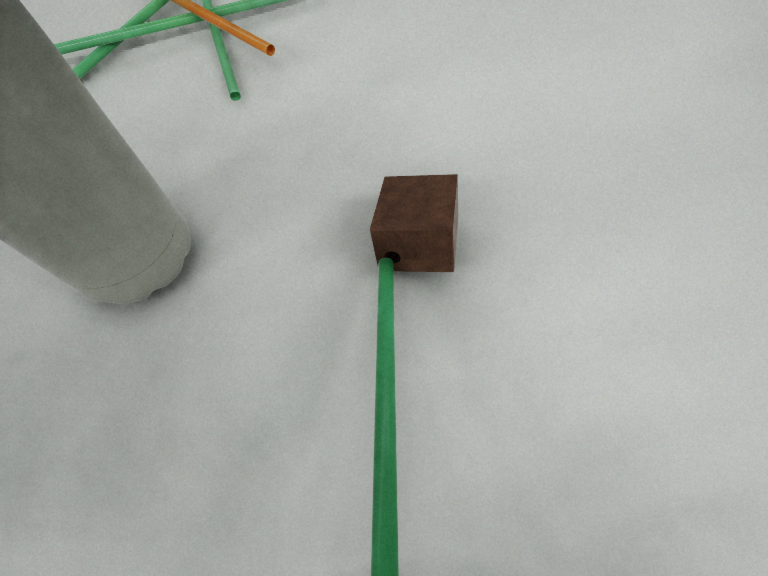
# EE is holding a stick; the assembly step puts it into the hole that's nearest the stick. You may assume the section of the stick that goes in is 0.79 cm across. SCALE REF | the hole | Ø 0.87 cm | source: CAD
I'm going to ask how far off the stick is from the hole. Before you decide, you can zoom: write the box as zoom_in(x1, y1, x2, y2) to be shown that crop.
zoom_in(310, 230, 410, 330)
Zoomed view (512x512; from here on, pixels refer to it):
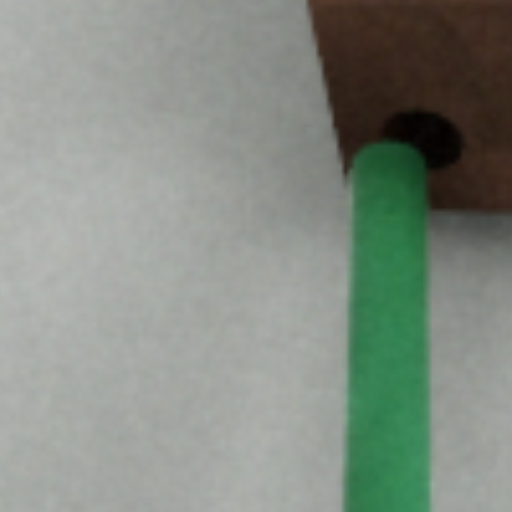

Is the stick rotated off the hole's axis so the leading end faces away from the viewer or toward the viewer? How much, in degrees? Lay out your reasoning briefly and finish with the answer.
Leading end at [388, 171]
30 mm back along its center line: [389, 375]
If it were straight, that would be at [337, 398]
The difference has a component of 28.6 px toward the viewer
At about 6.69 px/mm, that's 28.6 / 6.69 = 4.3 mm
Its tail end leans asin(4.3 / 30) = 8° that way, so its leading end points away from the viewer
Answer: away, 8°

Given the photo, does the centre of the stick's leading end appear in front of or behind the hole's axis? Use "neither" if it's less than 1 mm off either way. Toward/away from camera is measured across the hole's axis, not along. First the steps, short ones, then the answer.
Leading end at [388, 171], hole at [421, 140]
Gap along the axis ≈ 1.7 mm
Pushed straight in, it lands at [391, 159]
Its miss has a component of 24.8 px away from the viewer
Scale that way ≈ 6.89 px/mm
Offset = 24.8 / 6.89 = 3.6 mm
Answer: behind

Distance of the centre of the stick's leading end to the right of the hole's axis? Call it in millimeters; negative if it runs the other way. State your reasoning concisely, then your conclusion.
Leading end at [388, 171], hole at [421, 140]
Gap along the axis ≈ 1.7 mm
Pushed straight in, it lands at [391, 159]
Its miss has a component of 25.4 px to the left
Scale that way ≈ 9.8 px/mm
Offset = 25.4 / 9.8 = 2.6 mm
Answer: -2.6

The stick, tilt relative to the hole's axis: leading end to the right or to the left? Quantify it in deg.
left, 8°

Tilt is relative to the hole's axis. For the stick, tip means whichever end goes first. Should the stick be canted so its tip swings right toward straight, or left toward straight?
Right
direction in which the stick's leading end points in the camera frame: [0.00, -0.67, 0.75]
